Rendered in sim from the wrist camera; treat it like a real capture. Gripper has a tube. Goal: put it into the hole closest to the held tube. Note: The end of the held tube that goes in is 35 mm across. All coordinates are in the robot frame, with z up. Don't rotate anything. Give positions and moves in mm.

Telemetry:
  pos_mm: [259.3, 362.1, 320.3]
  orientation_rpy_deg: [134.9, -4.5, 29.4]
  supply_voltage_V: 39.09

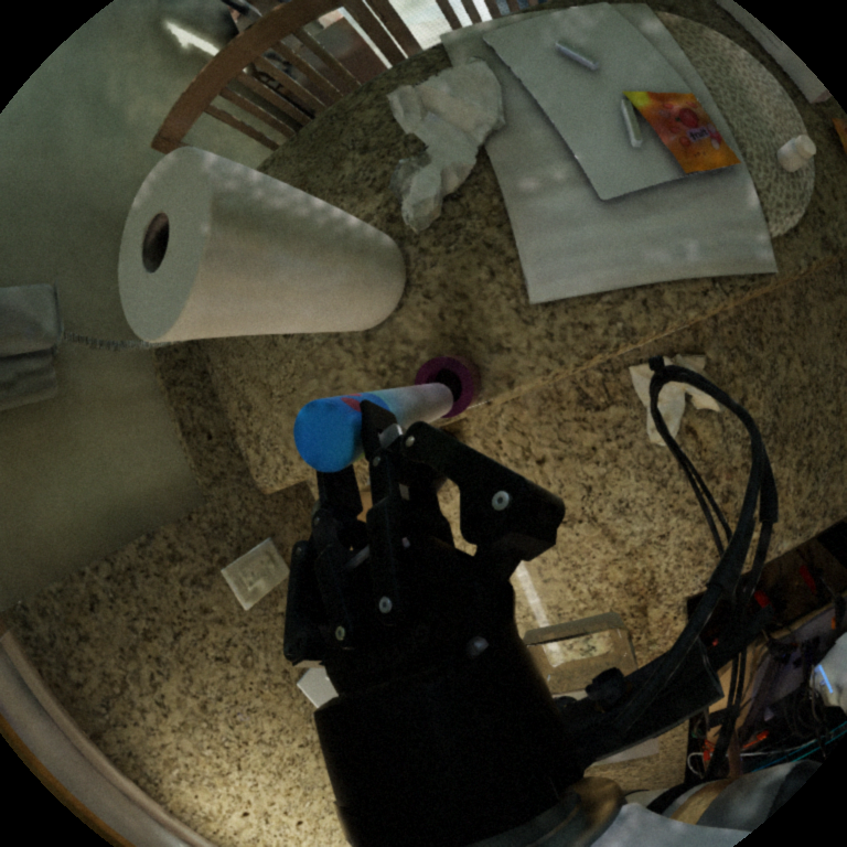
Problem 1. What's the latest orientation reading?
[134.9, -4.5, 29.4]
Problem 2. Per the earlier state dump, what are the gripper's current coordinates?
[259.3, 362.1, 320.3]
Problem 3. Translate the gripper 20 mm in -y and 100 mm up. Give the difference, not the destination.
[0.0, -20.0, 100.0]
